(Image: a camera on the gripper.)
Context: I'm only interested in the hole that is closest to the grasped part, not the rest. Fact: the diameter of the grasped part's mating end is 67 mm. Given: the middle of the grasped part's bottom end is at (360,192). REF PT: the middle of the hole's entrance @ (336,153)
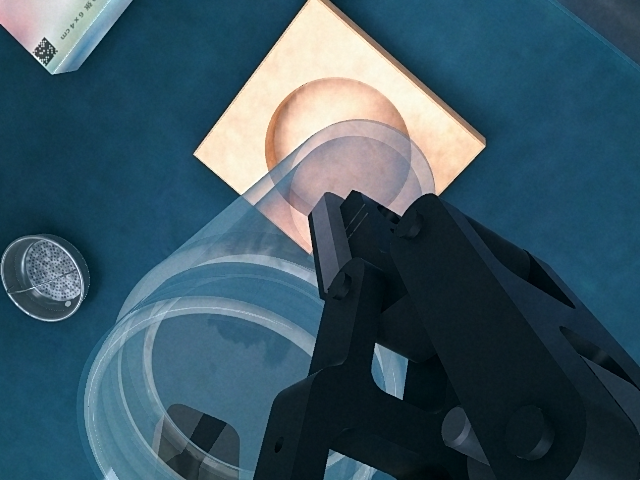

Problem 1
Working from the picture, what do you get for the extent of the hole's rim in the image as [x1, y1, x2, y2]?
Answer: [265, 77, 411, 224]
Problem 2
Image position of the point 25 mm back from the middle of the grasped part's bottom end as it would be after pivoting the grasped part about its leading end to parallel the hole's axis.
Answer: (351,208)
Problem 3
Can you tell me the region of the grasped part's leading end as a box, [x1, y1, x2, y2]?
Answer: [288, 118, 435, 262]
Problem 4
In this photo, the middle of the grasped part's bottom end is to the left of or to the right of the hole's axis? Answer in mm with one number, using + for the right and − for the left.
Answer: 14.0
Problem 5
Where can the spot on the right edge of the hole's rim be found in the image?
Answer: (411,156)
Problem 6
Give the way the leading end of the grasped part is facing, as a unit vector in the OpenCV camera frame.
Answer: [0.20, -0.32, 0.93]
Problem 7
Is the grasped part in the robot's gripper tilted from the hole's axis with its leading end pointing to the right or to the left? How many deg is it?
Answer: 1.0° left
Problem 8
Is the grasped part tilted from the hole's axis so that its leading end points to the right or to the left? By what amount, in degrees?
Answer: 1.0° left
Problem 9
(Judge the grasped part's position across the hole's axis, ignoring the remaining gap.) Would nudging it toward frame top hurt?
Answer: No
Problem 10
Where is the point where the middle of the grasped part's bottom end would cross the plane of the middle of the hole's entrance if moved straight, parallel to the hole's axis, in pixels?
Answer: (365,184)
